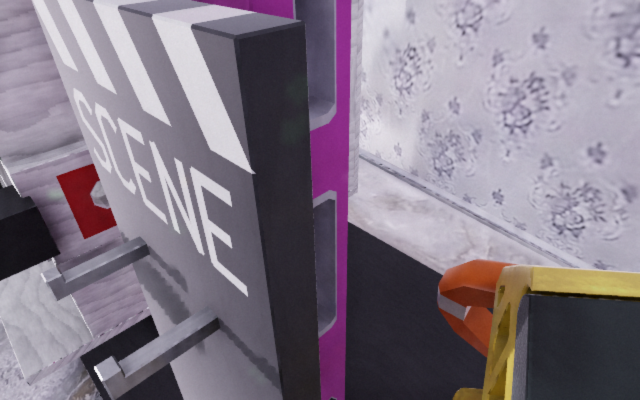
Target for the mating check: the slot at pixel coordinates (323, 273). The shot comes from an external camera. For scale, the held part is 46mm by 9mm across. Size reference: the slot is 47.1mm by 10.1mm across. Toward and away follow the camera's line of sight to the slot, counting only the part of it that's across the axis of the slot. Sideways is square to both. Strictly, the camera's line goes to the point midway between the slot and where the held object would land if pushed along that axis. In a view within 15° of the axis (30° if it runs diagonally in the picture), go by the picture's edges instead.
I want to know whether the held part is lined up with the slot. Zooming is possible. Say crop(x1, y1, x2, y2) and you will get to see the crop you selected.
crop(300, 100, 600, 400)
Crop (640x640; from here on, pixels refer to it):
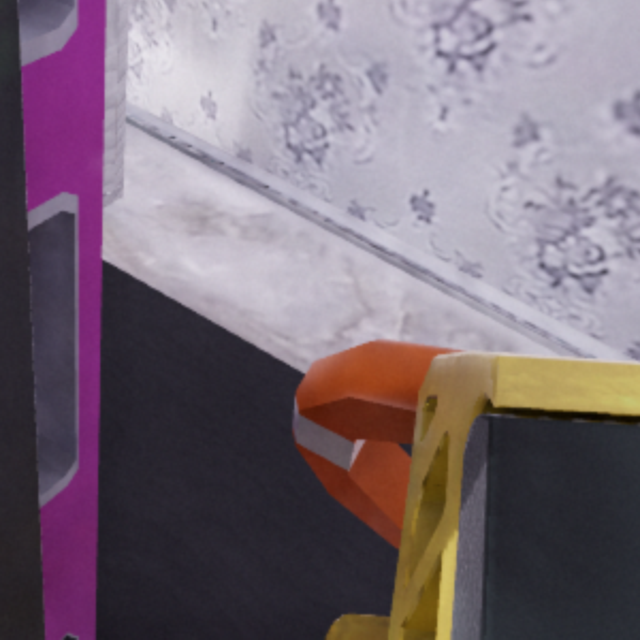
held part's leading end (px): (302, 397)
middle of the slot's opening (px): (49, 369)
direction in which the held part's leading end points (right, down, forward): [-0.79, -0.38, 0.48]
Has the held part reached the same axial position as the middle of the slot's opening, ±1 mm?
no
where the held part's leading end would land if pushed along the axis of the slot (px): (167, 319)
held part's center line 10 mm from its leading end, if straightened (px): (370, 436)
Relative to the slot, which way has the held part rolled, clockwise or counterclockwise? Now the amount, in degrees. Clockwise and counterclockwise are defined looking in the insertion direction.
counterclockwise, 19°
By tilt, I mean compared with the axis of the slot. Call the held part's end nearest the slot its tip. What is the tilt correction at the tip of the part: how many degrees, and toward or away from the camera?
7° away from the camera
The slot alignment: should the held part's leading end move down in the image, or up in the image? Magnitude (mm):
down, 15 mm
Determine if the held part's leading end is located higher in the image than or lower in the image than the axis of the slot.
higher
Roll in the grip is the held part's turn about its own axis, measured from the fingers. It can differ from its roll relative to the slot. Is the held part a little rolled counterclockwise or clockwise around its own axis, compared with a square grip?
counterclockwise
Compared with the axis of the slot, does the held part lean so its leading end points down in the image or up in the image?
down
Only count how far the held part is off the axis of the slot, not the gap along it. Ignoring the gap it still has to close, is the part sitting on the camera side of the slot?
No
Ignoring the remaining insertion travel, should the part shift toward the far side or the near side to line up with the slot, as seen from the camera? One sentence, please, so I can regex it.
It should shift toward the near side.
